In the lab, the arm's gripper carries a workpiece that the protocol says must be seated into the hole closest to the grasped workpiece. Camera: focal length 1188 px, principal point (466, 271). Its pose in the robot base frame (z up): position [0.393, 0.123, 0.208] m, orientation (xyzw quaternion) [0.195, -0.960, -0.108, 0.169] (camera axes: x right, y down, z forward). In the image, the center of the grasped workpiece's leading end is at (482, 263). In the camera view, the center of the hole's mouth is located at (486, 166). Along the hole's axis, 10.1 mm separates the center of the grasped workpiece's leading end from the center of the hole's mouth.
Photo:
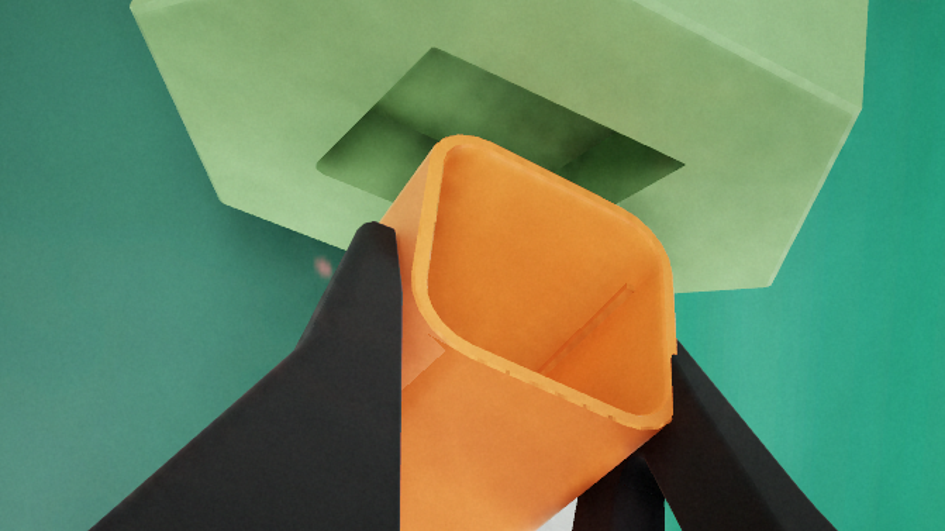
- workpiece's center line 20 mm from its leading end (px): (470, 386)
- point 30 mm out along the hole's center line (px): (439, 395)
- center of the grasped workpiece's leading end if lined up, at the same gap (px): (471, 239)
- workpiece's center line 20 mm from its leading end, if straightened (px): (452, 415)
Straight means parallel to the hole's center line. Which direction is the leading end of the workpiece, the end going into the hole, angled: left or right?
left
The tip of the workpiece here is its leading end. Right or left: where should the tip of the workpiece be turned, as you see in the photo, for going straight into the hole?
right
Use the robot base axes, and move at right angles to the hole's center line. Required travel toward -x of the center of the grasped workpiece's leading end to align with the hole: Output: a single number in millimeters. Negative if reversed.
-4.3
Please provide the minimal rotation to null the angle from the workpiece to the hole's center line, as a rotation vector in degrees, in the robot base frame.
[-21, -3, 4]
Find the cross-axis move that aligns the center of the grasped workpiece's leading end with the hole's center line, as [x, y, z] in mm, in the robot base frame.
[4.3, -2.8, 4.1]
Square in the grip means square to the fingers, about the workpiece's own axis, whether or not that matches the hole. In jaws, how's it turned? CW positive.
+5°
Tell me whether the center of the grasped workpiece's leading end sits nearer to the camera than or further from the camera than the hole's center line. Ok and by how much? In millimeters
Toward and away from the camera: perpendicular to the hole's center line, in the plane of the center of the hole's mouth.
6.3 mm further
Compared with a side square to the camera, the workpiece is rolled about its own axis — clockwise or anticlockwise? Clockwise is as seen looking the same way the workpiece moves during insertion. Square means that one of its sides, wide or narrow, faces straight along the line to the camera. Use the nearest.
clockwise
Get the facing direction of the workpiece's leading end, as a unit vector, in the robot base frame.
[-0.09, -0.56, -0.82]
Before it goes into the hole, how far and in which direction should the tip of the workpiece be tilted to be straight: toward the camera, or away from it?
22° toward the camera
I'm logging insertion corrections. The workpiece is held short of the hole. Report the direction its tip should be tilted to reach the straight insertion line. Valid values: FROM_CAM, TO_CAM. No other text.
TO_CAM
